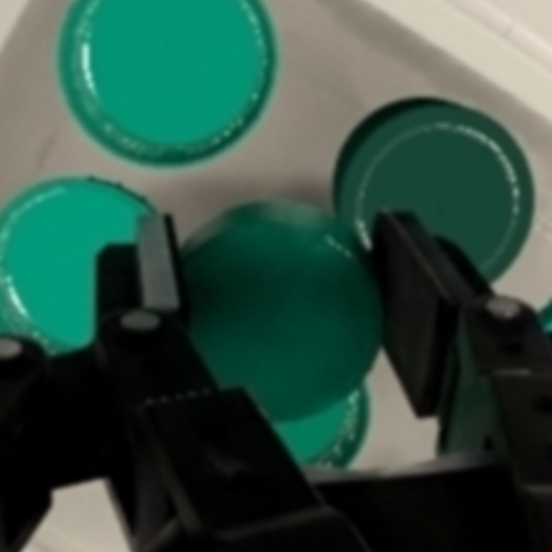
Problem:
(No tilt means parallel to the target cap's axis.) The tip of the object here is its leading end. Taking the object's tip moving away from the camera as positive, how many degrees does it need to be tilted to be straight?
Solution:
7.6°

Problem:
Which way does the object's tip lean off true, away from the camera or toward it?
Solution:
Toward

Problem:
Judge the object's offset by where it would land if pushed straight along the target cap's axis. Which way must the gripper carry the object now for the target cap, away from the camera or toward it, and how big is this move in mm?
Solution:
Away from the camera, 25.9 mm.

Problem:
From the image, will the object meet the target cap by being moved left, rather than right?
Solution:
Yes
